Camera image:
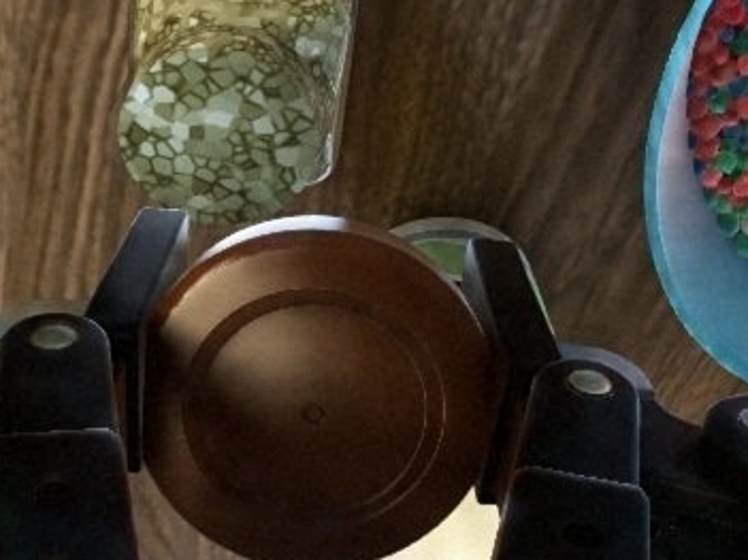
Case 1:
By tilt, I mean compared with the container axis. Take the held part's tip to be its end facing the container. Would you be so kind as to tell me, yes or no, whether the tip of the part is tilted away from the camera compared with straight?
Yes
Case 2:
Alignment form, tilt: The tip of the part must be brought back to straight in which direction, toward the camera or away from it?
The tip must be brought back 26° toward the camera.
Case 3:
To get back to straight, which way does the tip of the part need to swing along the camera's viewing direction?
Toward the camera
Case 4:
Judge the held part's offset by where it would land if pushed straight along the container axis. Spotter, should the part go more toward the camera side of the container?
Yes
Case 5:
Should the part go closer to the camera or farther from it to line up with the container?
Closer
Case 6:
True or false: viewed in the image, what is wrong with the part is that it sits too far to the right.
True
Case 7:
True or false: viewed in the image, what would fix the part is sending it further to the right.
False
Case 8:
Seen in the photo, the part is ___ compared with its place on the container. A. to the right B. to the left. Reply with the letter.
A
